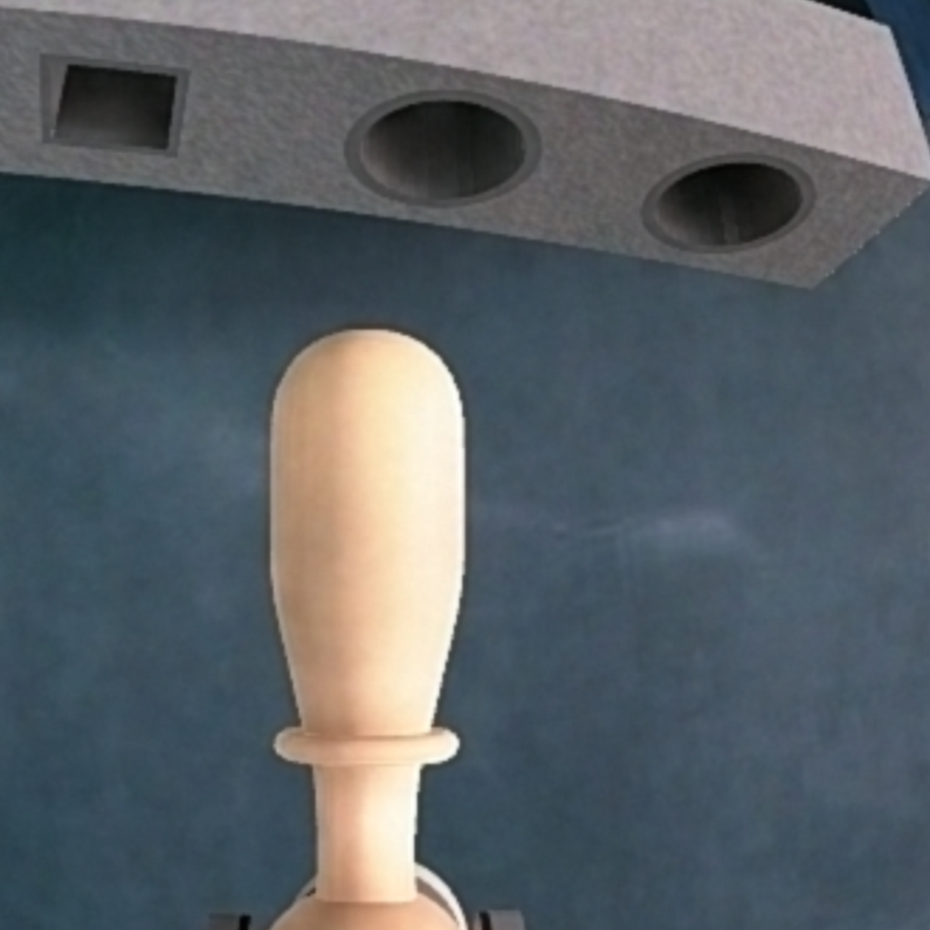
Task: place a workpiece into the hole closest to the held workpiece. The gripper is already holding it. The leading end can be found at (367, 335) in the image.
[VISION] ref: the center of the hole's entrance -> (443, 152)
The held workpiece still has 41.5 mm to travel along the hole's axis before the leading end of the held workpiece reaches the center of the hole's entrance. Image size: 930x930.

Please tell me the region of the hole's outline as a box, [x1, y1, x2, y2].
[360, 100, 525, 199]
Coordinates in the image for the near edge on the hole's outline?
(444, 99)
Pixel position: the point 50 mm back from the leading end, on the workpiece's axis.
(366, 651)
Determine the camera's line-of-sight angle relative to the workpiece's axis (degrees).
74 degrees
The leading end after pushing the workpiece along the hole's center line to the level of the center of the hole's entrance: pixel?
(369, 130)
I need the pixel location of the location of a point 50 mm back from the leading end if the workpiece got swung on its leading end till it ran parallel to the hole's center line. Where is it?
(364, 645)
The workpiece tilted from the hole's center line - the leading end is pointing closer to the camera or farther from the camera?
closer
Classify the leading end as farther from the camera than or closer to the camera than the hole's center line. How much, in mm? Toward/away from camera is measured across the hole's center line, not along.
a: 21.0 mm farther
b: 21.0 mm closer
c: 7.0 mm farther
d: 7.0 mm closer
d
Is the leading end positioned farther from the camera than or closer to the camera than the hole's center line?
closer
